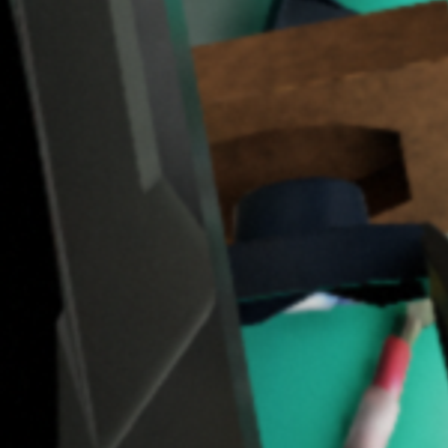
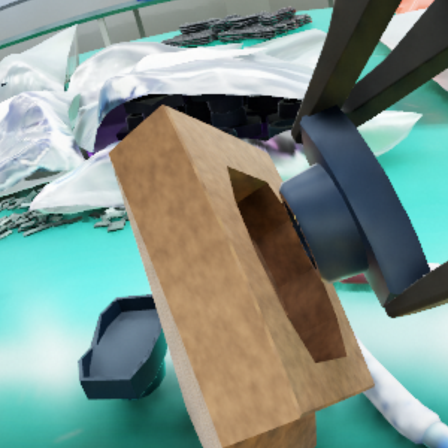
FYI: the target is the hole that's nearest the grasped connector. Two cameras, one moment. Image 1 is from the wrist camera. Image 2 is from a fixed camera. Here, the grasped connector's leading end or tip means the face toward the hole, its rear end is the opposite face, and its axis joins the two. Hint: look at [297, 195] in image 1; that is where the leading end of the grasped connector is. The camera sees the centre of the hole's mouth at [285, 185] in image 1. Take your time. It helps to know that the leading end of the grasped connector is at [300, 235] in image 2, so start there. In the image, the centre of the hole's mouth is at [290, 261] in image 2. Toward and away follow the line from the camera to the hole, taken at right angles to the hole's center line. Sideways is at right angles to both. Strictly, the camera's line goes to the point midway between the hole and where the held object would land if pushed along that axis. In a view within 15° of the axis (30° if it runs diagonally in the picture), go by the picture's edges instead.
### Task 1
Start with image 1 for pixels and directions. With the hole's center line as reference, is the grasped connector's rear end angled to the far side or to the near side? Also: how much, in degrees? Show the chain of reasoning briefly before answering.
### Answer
If it were straight, the grasped connector would be seen about 48° from end-on
It's seen about 71° from end-on
Its rear end leans 71 - 48 = 23° to the far side, so its leading end points to the near side
=> 23 degrees to the far side
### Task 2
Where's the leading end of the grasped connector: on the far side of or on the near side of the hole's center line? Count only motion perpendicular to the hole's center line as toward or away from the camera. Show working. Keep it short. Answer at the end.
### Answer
Image 1: leading end at [297, 195], hole at [285, 185]
Image 2: leading end at [300, 235], hole at [290, 261]
Let g be the gap along the axis, d the offset away from image 1's camera, and s the offset to the right in image 1
s ≈ 2.7 mm
In image 1 it looks 2.1 mm out along the axis: 0.73 g + 0.68 d - 0.01 s = 2.1
In image 2 it looks 5.7 mm out along the axis: 0.94 g + 0.3 d + 0.17 s = 5.7
Solving: g = 7.0 mm, d = -4.3 mm
=> near side
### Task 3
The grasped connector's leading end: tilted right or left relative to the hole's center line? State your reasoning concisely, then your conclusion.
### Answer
Leading end at [297, 195]
20 mm back along its center line: [307, 288]
If it were straight, that would be at [298, 271]
The difference has a component of 10.1 px right
At about 4.96 px/mm, that's 10.1 / 4.96 = 2.0 mm
Its rear end leans asin(2.0 / 20) = 6° that way, so its leading end points left
=> left
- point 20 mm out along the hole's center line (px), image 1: [284, 256]
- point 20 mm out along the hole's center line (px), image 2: [353, 224]
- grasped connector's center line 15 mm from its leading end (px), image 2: [352, 211]
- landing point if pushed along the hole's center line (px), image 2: [278, 248]
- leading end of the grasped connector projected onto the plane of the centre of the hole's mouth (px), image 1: [297, 172]
